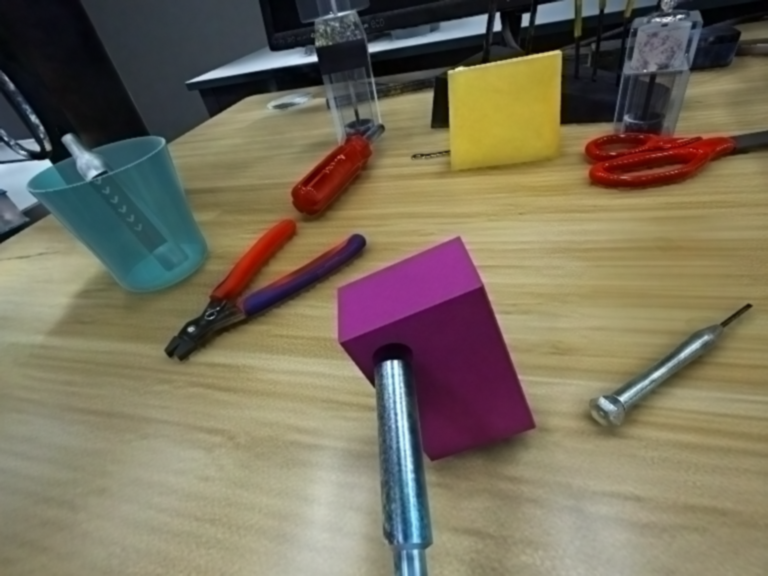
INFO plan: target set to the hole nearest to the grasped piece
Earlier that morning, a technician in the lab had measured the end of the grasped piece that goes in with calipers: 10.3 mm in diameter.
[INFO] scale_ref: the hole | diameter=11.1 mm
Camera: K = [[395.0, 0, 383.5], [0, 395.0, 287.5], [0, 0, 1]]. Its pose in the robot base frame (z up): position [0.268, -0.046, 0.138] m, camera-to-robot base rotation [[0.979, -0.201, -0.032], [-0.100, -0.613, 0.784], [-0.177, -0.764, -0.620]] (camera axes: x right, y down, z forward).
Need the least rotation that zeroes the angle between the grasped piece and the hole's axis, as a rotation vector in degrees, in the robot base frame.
[-15, 0, 5]
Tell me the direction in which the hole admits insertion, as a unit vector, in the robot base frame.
[0.00, 1.00, 0.00]
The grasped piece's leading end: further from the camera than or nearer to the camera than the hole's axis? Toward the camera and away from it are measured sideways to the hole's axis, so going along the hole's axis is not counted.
Further
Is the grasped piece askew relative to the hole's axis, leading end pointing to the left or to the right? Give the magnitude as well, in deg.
Right, 4°
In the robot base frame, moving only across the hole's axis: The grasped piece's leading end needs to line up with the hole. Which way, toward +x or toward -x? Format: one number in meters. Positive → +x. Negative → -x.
+0.0003
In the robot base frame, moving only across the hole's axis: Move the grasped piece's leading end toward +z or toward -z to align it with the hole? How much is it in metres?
+z, 0.0021 m
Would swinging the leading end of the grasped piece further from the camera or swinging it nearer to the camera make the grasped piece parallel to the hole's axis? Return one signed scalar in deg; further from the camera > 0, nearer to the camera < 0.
+15
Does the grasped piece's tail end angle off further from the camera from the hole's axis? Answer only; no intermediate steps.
Yes
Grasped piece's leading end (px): (393, 366)
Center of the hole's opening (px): (392, 357)
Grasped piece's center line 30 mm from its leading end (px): (404, 491)
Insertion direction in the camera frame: [-0.10, -0.61, 0.78]
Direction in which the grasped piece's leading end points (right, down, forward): [-0.06, -0.80, 0.59]
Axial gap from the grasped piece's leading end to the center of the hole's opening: 0.0014 m
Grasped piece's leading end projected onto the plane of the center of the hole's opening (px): (393, 363)
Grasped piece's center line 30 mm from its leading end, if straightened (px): (410, 478)
